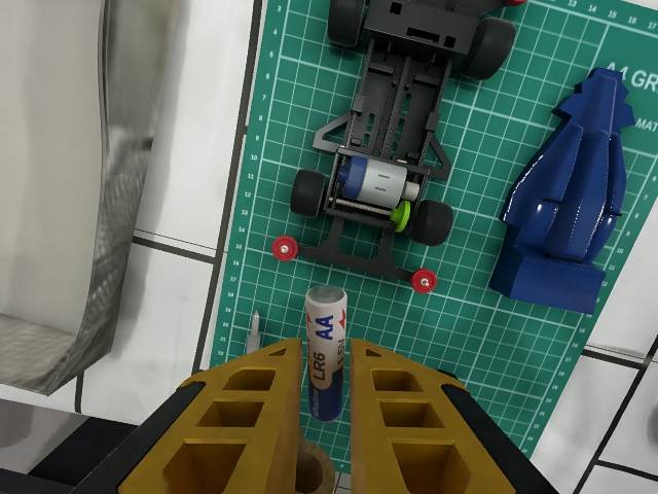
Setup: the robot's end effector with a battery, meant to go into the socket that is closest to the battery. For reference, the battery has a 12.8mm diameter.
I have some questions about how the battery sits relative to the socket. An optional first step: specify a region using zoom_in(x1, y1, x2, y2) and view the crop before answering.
zoom_in(100, 184, 410, 494)
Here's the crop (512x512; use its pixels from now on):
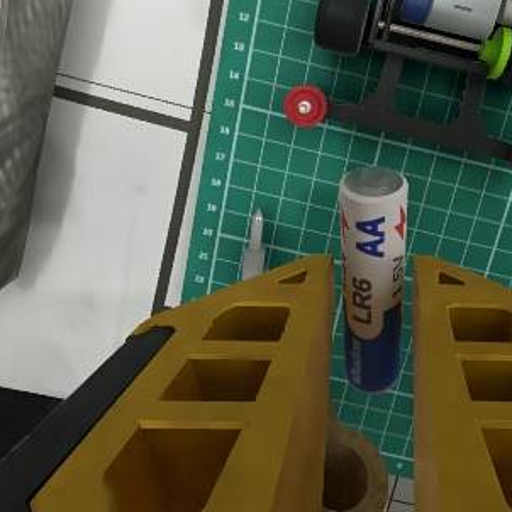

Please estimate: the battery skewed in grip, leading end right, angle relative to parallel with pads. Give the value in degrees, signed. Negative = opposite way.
0

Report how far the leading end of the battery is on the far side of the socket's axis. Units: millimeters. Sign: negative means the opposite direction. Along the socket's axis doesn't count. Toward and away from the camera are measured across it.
0.5

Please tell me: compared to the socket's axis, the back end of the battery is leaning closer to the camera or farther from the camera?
Closer

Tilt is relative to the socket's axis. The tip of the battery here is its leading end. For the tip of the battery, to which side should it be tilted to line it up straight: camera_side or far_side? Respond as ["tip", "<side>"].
["tip", "camera_side"]

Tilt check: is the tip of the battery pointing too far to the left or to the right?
right

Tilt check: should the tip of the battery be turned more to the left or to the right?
left
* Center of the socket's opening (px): x=338, y=475
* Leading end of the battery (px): x=372, y=369
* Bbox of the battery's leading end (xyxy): [344, 344, 400, 397]
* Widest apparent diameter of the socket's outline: 69 px
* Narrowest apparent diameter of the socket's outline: 61 px
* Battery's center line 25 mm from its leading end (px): x=373, y=283
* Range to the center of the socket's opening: 13.6 cm
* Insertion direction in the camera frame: [-0.22, 0.95, 0.20]
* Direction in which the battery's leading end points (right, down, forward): [-0.01, 0.93, 0.36]
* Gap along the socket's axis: 30.6 mm
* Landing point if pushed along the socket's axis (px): x=344, y=475
